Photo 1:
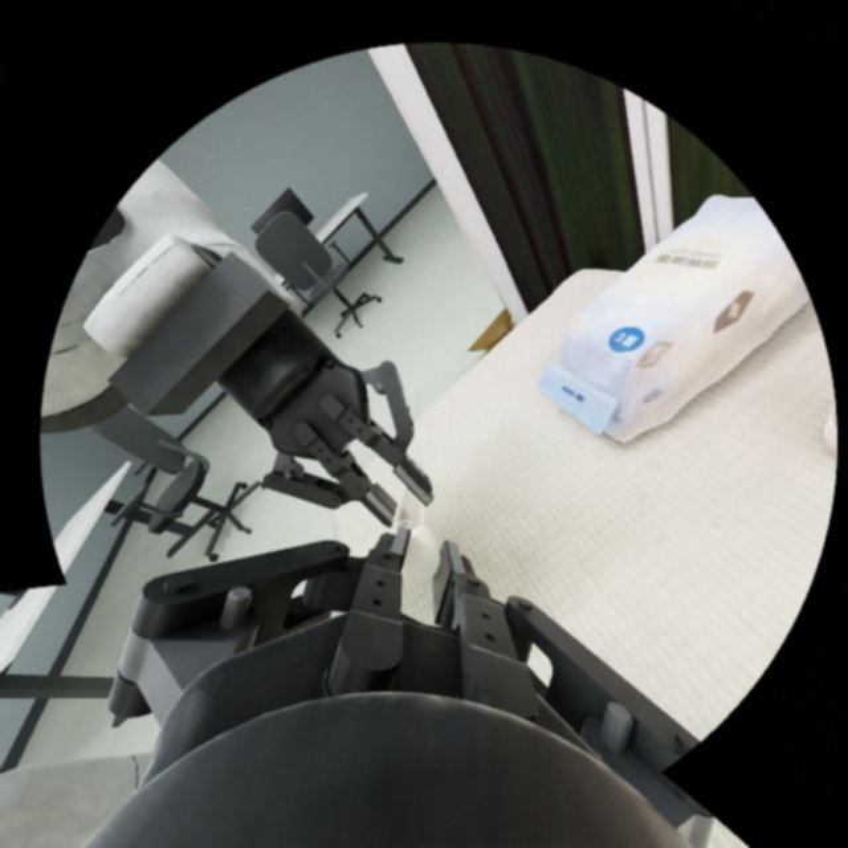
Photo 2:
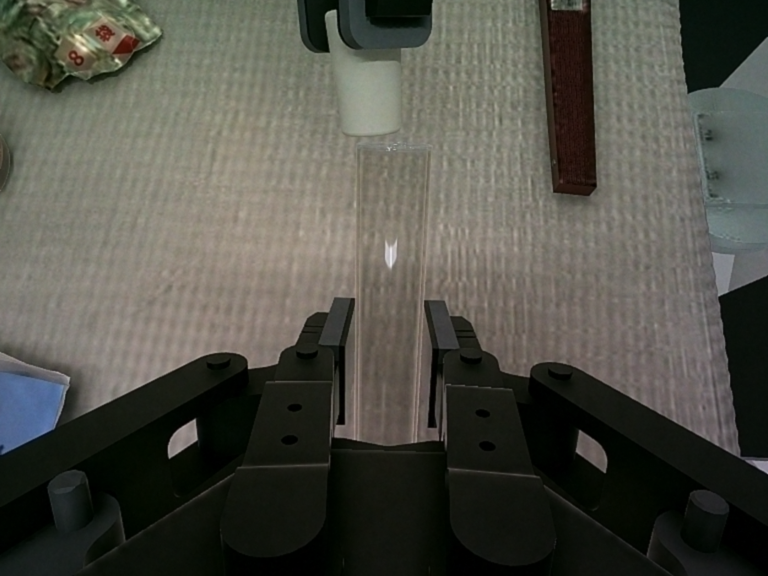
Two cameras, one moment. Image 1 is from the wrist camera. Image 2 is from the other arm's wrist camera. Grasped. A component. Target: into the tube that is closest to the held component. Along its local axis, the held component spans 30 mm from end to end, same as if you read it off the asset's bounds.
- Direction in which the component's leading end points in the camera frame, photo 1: [0.01, 0.05, 1.00]
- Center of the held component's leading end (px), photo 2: [371, 132]

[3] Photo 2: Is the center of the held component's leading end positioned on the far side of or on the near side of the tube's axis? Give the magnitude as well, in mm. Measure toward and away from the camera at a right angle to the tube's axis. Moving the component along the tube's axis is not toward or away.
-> 6.9 mm to the far side

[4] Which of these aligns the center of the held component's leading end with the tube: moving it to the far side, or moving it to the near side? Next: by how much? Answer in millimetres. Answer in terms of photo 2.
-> 6.9 mm to the near side

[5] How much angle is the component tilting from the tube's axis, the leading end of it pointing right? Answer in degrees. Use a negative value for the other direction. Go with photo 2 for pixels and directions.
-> 5

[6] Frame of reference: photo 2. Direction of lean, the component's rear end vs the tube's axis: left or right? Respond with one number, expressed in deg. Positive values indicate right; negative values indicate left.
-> -5

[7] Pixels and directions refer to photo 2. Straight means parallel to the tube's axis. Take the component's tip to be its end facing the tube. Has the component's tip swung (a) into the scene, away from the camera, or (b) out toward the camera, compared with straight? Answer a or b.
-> a

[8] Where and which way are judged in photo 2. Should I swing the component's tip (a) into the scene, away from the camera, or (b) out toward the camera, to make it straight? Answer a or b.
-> b
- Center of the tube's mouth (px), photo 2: [394, 144]
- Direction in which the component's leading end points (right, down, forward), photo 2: [0.06, 0.91, 0.41]
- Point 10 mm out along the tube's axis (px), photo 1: [404, 545]
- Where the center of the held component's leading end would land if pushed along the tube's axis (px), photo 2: [371, 141]
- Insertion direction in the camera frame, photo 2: [-0.03, 0.94, 0.33]
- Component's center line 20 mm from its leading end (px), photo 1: [421, 552]
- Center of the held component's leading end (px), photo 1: [421, 540]
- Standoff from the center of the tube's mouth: 2.3 mm
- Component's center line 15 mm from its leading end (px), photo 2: [367, 74]
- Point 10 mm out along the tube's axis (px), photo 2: [395, 103]
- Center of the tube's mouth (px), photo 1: [406, 537]
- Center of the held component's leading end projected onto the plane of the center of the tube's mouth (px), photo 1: [421, 538]

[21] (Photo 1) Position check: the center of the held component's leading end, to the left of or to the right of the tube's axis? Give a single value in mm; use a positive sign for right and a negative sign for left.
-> 9.3

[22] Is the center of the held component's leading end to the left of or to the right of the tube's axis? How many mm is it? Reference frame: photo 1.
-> 9.3 mm right
